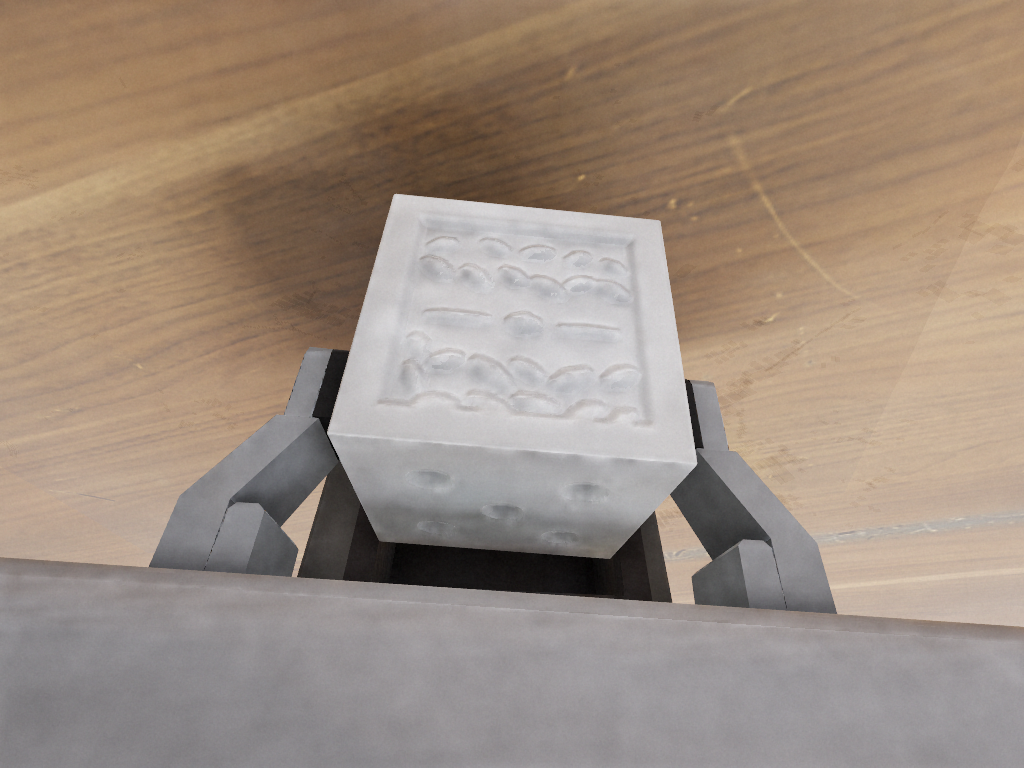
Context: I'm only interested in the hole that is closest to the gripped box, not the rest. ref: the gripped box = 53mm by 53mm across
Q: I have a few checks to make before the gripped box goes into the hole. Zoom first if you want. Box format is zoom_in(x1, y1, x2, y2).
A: zoom_in(200, 100, 790, 690)
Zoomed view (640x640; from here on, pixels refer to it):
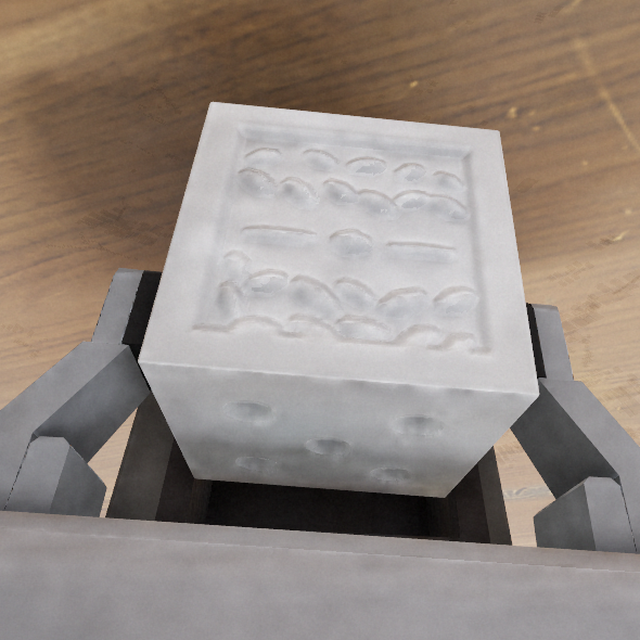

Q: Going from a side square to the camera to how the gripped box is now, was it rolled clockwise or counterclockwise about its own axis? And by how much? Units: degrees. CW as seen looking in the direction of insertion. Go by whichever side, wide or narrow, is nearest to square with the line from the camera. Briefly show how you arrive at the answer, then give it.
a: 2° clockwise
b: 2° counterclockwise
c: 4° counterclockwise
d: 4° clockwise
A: Across its leading end, its midline runs from (215,365) to (440,384)
Square to the camera, that would run from (217,358) to (440,390)
So it's rolled about 4° counterclockwise
Final answer: c

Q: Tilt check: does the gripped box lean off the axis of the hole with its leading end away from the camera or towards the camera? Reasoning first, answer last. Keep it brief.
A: If it were straight, the gripped box would be seen about 36° from end-on
It's seen about 26° from end-on
Its rear end leans 36 - 26 = 10° towards the camera, so its leading end points away from the camera
Final answer: Away

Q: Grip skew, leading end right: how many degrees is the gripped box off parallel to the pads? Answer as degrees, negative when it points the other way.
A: 0

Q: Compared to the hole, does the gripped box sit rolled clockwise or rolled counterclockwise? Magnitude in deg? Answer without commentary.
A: Clockwise, 2°

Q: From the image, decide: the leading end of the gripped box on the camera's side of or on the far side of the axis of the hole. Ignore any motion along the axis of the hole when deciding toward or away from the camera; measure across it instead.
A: Far side

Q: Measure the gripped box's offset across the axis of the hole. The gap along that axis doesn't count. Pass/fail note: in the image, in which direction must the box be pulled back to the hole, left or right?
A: Right

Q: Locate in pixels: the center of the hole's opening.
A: (328,412)

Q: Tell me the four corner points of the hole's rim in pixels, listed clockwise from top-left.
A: (226,314), (433,329), (461,538), (185,524)

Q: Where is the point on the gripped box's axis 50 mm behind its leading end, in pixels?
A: (348,237)

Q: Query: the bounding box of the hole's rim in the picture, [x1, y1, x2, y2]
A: [185, 314, 461, 538]

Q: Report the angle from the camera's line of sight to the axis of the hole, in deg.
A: 32°

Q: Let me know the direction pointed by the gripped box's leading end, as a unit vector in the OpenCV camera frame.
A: [-0.08, 0.54, 0.84]

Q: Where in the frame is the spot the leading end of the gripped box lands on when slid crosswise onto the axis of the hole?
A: (332,384)

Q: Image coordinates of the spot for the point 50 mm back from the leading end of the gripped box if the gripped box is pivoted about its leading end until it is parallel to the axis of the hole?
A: (351,203)

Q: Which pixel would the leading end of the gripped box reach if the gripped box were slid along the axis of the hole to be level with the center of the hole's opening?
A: (325,402)
